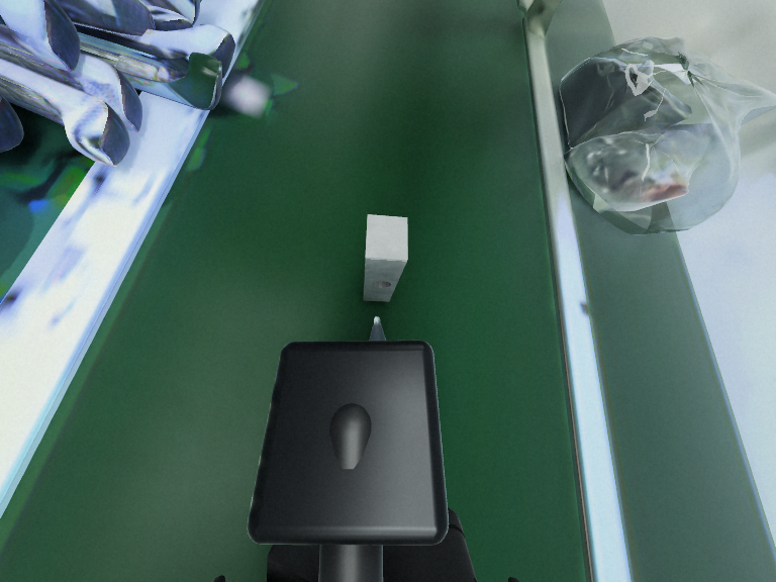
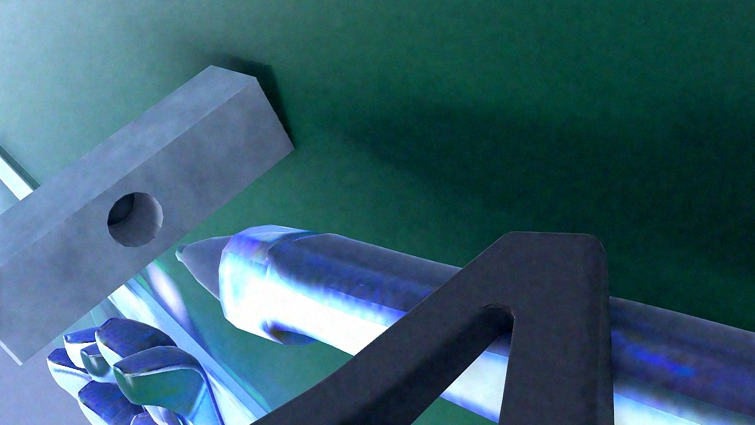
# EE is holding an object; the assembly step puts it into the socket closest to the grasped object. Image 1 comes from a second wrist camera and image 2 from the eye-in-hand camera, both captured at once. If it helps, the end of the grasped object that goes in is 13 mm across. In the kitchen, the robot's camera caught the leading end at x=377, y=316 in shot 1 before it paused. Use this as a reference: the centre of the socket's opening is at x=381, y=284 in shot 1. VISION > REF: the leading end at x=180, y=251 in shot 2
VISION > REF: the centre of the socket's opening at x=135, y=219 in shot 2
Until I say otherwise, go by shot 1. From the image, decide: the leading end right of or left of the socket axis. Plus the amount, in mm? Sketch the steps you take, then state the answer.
Leading end at x=377, y=316, socket at x=381, y=284
Gap along the axis ≈ 23.7 mm
Pushed straight in, it lands at x=378, y=284
Its miss has a component of 3.1 px left
Scale that way ≈ 1.39 px/mm
Offset = 3.1 / 1.39 = 2.2 mm
=> 2.2 mm left
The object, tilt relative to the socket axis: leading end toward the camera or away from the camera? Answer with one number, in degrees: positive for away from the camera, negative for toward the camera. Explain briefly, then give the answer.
If it were straight, the object would be seen about 78° from end-on
It's seen about 87° from end-on
Its back end leans 87 - 78 = 9° away from the camera, so its leading end points toward the camera
=> -9
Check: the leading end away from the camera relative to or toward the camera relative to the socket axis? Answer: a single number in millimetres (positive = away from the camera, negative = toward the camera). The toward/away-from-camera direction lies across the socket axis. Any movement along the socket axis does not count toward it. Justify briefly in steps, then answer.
Shot 1: leading end at x=377, y=316, socket at x=381, y=284
Shot 2: leading end at x=180, y=251, socket at x=135, y=219
Let g be the gap along the axis, d the offset away from shot 1's camera, and s the offset to the right in shot 1
s ≈ -2.2 mm
In shot 1 it looks 22.6 mm out along the axis: 0.95 g + 0.33 d = 22.6
In shot 2 it looks -0.1 mm across the axis (down is positive): -0.98 d - 0.22 s = -0.1
Solving: g = 23.6 mm, d = 0.6 mm
=> +0.6
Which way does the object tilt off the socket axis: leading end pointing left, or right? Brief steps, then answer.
Leading end at x=377, y=316
10 mm back along its center line: x=377, y=331
If it were straight, that would be at x=376, y=331
The difference has a component of 0.7 px right
At about 1.46 px/mm, that's 0.7 / 1.46 = 0.5 mm
Its back end leans asin(0.5 / 10) = 3° that way, so its leading end points left
=> Left
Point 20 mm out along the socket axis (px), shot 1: x=380, y=311
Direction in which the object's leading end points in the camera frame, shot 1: [-0.02, -0.99, 0.15]
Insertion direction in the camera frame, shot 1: [0.02, -0.95, 0.30]
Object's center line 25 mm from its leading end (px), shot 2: x=239, y=270
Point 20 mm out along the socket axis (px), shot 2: x=167, y=242
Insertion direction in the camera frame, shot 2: [-0.59, -0.25, 0.77]
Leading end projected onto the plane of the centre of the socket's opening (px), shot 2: x=142, y=224
